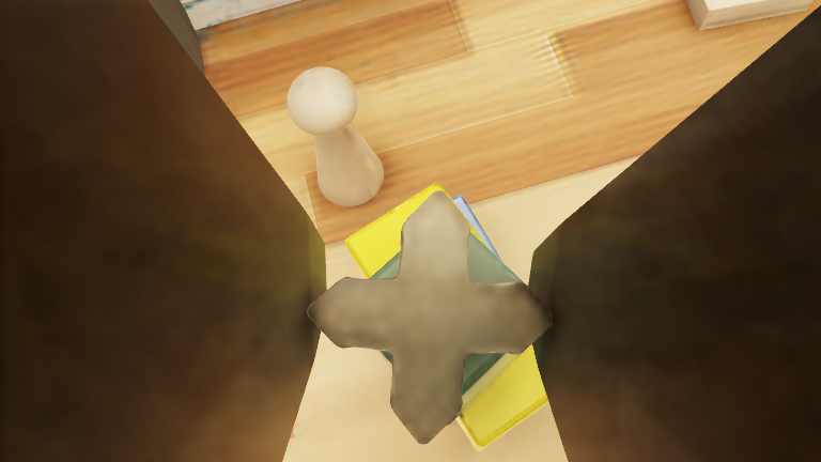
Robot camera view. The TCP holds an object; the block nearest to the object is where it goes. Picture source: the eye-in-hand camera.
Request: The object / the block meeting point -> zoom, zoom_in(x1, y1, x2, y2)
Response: zoom_in(220, 32, 650, 462)
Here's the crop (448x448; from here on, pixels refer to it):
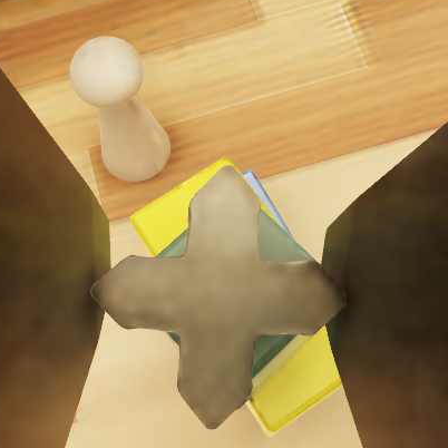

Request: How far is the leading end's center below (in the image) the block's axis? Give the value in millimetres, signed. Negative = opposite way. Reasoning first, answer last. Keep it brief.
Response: Leading end at [212, 290], block at [232, 284]
Gap along the axis ≈ 12.6 mm
Pushed straight on, it lands at [216, 306]
Its miss has a component of 21.5 px down in the image
Scale that way ≈ 5.38 px/mm
Offset = 21.5 / 5.38 = 4.0 mm
=> 4.0

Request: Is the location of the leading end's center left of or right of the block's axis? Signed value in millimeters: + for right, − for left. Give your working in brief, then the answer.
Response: Leading end at [212, 290], block at [232, 284]
Gap along the axis ≈ 12.6 mm
Pushed straight on, it lands at [216, 306]
Its miss has a component of 16.9 px left
Scale that way ≈ 5.48 px/mm
Offset = 16.9 / 5.48 = 3.1 mm
=> -3.1

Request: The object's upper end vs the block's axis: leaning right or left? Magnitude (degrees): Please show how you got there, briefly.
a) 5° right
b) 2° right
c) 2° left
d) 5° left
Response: Leading end at [212, 290]
20 mm back along its center line: [217, 293]
If it were straight, that would be at [203, 255]
The difference has a component of 13.6 px right
At about 7.37 px/mm, that's 13.6 / 7.37 = 1.8 mm
Its upper end leans asin(1.8 / 20) = 5° that way, so its leading end points left
=> a

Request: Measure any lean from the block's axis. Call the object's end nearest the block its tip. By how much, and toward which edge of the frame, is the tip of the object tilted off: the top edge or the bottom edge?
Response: 15° toward the top edge

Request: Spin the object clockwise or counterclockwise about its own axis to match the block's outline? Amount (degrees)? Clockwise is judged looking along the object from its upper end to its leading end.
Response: Counterclockwise, 1°

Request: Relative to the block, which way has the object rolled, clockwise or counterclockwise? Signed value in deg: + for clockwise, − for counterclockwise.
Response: 1
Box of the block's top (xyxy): [121, 181, 346, 401]
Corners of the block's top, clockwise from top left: [121, 283], [236, 181], [346, 286], [228, 401]
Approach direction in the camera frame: [0.08, 0.35, 0.93]
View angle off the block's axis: 14°
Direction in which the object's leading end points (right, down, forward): [-0.02, 0.10, 0.99]
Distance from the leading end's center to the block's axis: 5.0 mm
